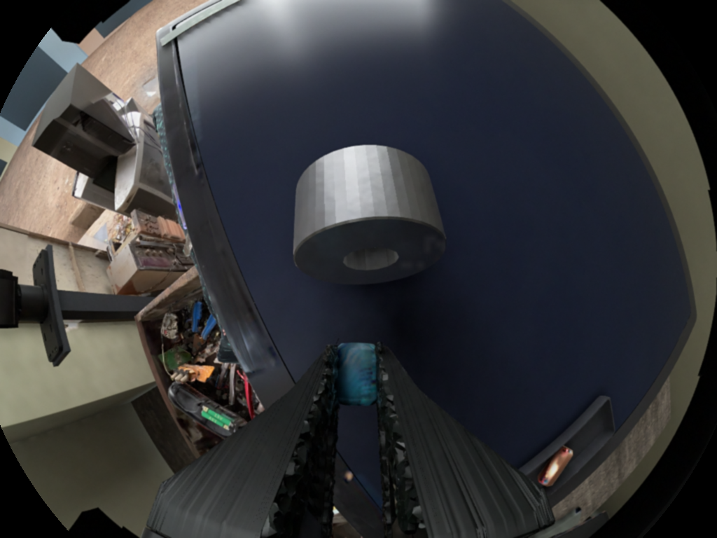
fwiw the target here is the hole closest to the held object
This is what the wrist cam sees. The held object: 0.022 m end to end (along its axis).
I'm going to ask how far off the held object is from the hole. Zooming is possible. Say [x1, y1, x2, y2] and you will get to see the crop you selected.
[220, 240, 440, 460]
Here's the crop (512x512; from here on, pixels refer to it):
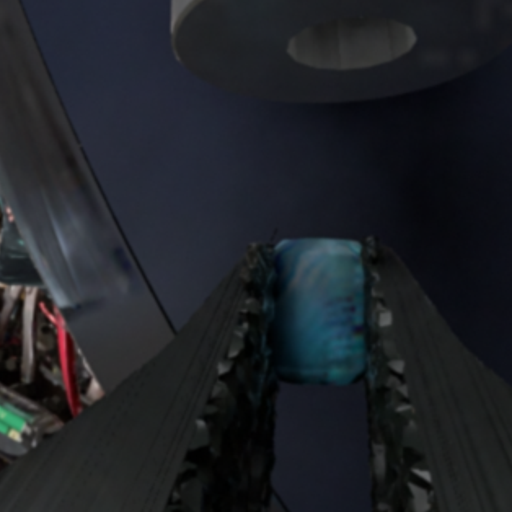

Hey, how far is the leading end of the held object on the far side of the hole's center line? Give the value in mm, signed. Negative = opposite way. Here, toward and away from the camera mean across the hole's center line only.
7

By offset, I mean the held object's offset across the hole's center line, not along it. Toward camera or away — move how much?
7 mm toward the camera.

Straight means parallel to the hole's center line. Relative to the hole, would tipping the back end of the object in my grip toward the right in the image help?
Yes

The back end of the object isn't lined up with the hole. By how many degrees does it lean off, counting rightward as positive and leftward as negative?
-5°

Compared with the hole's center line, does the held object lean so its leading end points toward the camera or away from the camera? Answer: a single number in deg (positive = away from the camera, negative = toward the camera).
0

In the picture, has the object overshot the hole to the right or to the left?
It has overshot to the left.

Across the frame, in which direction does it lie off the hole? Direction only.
left

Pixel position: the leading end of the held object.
(320, 242)

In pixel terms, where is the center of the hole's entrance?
(352, 45)

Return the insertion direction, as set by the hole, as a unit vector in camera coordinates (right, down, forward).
[-0.08, -0.93, 0.37]

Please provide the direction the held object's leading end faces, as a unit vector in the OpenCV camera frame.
[0.01, -0.93, 0.37]

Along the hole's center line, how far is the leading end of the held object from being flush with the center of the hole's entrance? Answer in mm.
30 mm

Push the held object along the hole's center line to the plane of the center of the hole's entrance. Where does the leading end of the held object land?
(307, 66)

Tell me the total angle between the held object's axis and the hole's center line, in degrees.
5°

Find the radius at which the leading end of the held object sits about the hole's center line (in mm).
11 mm
